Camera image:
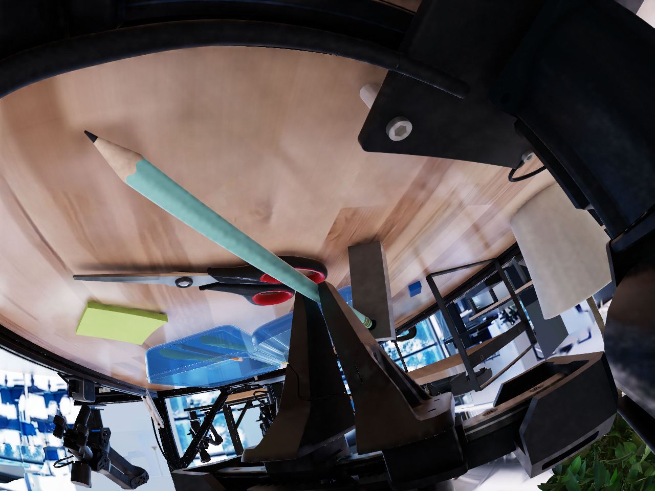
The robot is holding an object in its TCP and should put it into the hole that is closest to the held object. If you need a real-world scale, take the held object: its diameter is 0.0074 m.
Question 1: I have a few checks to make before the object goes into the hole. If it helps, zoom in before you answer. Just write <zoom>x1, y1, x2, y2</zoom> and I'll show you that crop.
<zoom>320, 270, 420, 370</zoom>
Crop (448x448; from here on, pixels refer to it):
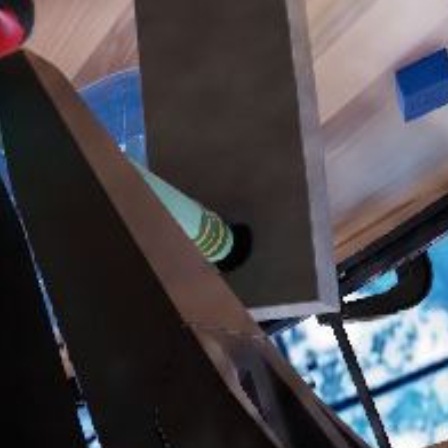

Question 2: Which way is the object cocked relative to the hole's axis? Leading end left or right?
right

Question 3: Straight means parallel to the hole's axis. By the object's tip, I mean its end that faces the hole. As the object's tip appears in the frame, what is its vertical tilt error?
Tip tilted down

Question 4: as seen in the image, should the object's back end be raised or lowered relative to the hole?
it should be lowered.
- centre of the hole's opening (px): [221, 241]
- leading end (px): [215, 242]
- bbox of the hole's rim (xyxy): [191, 211, 252, 272]
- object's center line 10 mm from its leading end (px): [197, 231]
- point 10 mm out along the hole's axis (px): [209, 235]
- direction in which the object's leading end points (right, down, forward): [0.41, 0.41, 0.81]

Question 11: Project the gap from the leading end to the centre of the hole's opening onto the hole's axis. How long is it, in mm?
Hard to tell from nearly end-on: probably 0 to 12 mm. A side view would help.
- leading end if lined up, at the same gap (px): [219, 240]
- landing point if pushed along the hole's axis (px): [217, 243]
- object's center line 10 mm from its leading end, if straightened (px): [203, 235]
